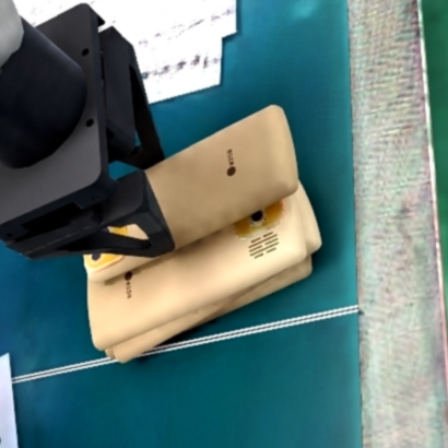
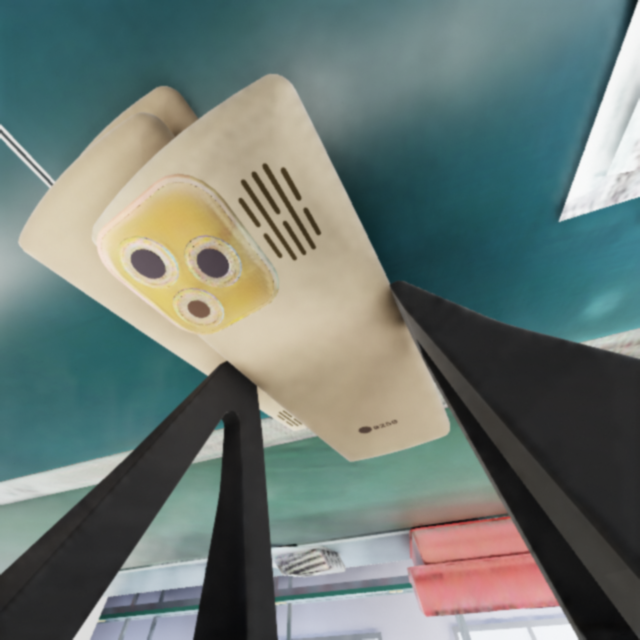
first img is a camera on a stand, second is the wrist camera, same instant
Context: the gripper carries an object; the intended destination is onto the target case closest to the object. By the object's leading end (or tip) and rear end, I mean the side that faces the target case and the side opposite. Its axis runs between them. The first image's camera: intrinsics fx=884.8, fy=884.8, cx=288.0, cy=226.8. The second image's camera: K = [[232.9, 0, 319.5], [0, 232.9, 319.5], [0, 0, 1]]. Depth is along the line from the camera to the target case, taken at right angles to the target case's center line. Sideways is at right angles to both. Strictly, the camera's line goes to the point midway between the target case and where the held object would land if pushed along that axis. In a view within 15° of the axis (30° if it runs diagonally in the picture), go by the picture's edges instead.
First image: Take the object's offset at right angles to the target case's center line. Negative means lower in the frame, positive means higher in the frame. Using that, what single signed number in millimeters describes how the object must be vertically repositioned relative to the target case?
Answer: -27.1 mm

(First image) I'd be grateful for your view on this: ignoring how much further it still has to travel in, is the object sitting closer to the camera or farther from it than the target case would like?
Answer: farther

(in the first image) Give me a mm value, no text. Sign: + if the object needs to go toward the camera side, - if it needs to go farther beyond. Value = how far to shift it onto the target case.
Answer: 15.0

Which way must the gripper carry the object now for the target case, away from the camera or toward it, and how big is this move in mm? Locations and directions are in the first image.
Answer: Toward the camera, 15.0 mm.

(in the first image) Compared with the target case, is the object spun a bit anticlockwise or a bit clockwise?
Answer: clockwise

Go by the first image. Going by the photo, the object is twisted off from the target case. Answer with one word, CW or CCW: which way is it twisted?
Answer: CW

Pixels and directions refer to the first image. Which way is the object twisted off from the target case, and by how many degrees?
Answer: Clockwise, 2°
